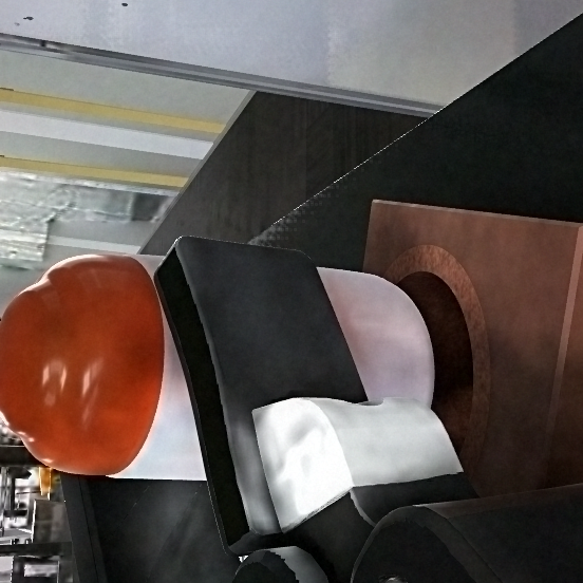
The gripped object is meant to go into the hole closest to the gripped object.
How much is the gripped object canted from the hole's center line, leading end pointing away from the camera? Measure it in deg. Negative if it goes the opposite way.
17
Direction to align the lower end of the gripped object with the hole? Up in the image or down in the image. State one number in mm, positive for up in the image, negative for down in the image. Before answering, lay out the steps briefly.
Leading end at [370, 376], hole at [413, 380]
Gap along the axis ≈ 8.3 mm
Pushed straight in, it lands at [414, 377]
Its miss has a component of 2.5 px up in the image
Scale that way ≈ 5.81 px/mm
Offset = 2.5 / 5.81 = 0.4 mm
Answer: -0.4
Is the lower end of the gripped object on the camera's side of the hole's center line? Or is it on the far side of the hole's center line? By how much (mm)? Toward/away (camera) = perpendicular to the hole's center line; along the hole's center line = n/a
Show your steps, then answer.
Leading end at [370, 376], hole at [413, 380]
Gap along the axis ≈ 8.3 mm
Pushed straight in, it lands at [414, 377]
Its miss has a component of 0.4 px towards the camera
Scale that way ≈ 2.75 px/mm
Offset = 0.4 / 2.75 = 0.1 mm
Answer: 0.1 mm to the camera's side
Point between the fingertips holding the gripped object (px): [169, 333]
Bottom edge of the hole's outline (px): [410, 492]
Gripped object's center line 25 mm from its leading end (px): [247, 370]
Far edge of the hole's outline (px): [367, 378]
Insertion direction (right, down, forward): [0.92, 0.08, 0.38]
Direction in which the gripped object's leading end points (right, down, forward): [0.76, 0.11, 0.64]
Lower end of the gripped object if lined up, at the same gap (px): [370, 378]
